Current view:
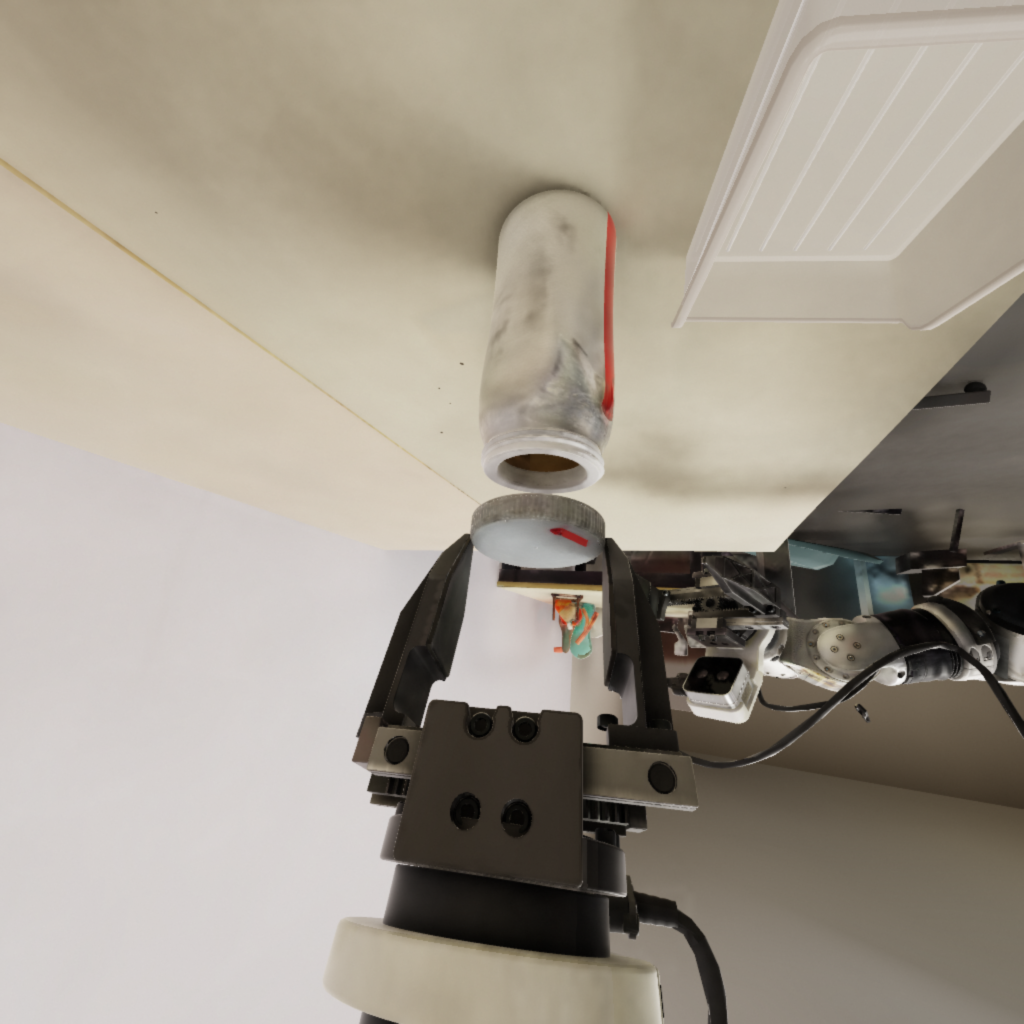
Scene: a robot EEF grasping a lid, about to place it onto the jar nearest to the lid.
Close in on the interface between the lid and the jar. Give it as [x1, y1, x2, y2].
[450, 400, 670, 620]
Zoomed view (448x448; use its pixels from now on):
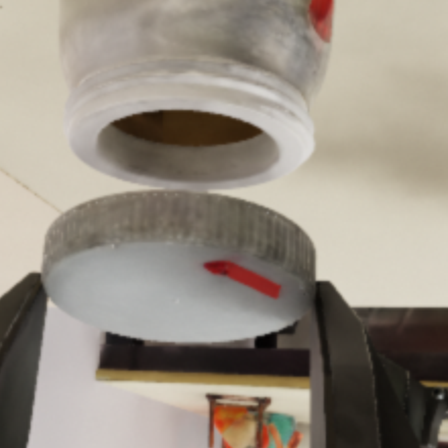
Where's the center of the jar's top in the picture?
(185, 152)
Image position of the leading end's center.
(178, 254)
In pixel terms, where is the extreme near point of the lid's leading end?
(182, 188)
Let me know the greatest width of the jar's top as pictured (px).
241 px
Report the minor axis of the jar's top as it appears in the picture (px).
92 px
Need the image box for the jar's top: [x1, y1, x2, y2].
[66, 99, 307, 191]
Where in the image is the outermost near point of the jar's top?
(188, 99)
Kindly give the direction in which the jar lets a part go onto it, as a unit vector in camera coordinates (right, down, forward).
[0.08, -0.96, 0.28]
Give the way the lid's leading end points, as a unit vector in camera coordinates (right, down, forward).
[0.08, -0.89, 0.45]
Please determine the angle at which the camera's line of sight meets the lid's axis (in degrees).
65.1°
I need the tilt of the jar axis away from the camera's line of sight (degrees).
68.2°
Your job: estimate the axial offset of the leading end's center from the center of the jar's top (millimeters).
16 mm
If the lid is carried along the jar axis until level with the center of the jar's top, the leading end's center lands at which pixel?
(184, 173)
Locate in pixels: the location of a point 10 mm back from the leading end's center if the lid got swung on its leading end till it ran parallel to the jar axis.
(175, 306)
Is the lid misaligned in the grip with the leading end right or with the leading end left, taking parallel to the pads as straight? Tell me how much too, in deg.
Left, 0.5°
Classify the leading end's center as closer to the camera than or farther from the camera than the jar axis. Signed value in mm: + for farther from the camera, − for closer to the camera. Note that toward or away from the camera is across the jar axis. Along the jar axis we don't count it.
+11
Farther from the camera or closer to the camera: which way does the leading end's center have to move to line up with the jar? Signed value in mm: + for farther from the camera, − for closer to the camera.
-11
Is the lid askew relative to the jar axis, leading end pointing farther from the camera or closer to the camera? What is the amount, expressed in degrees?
Farther, 10.1°
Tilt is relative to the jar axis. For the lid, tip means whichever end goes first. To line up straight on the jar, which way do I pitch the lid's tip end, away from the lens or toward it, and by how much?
Toward the lens, 10.1°
